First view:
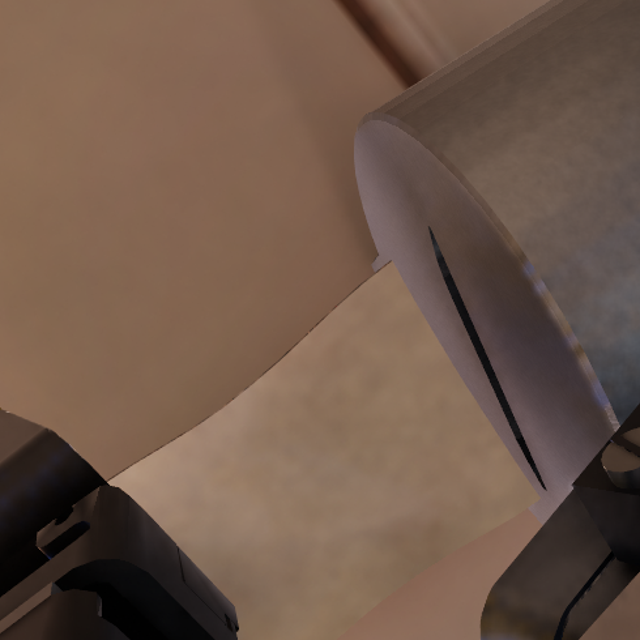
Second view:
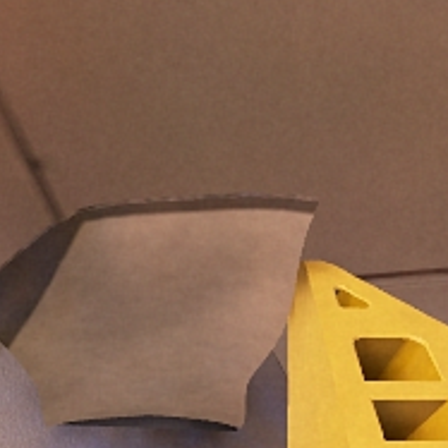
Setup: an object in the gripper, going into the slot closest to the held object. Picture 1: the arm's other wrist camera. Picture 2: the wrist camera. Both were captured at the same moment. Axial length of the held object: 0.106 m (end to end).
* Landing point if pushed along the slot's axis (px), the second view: [142, 425]
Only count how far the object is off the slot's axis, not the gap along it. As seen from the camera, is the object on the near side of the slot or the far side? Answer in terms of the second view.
near
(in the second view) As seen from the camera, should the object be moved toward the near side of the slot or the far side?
far
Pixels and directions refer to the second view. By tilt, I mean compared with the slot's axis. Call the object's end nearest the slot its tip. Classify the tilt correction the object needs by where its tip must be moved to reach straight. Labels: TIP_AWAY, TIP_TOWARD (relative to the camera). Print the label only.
TIP_TOWARD
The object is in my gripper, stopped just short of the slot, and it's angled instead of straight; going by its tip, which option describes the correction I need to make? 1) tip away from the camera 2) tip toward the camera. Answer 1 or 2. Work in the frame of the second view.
2
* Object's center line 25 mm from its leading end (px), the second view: [144, 392]
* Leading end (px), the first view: [470, 383]
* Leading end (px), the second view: [143, 420]
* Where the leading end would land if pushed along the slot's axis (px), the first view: [492, 370]
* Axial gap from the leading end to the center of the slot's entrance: 4.7 mm
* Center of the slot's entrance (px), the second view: [142, 418]
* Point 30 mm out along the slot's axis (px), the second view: [154, 383]
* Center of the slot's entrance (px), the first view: [487, 366]
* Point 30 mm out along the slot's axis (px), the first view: [347, 450]
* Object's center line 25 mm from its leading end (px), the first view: [359, 464]
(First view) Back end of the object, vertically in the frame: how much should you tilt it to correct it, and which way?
4.9°, up
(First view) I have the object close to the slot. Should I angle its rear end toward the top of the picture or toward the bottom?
Top
